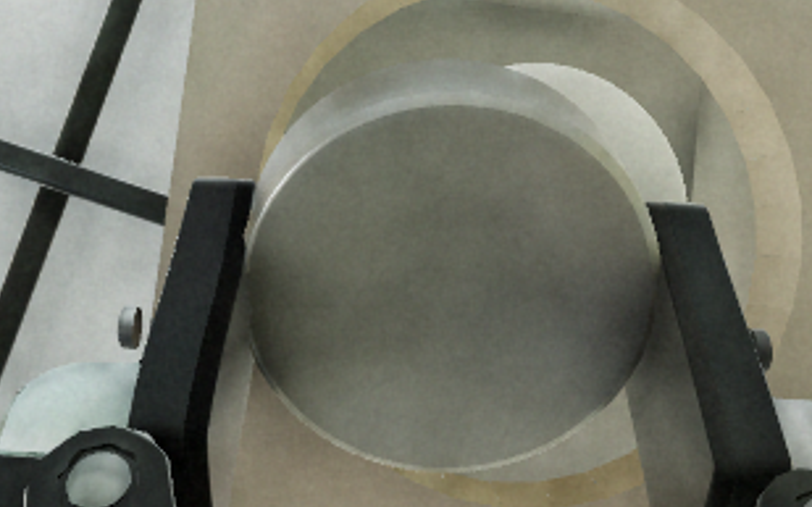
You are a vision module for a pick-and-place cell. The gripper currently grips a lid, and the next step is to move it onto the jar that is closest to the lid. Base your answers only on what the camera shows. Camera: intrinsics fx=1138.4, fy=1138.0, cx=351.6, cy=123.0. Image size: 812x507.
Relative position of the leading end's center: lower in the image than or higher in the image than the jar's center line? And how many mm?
lower, 4.8 mm
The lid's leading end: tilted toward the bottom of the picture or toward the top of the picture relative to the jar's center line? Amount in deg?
up, 27°
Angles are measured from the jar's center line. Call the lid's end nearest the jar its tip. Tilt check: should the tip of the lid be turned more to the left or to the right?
left
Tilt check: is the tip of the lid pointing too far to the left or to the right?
right
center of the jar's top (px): (545, 210)
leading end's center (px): (441, 243)
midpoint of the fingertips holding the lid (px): (441, 241)
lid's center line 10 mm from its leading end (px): (446, 283)
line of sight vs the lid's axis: 25°
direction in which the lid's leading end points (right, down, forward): [0.01, -0.33, 0.95]
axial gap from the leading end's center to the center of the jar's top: 14.5 mm
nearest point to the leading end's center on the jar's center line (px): (579, 202)
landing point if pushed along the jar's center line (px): (420, 246)
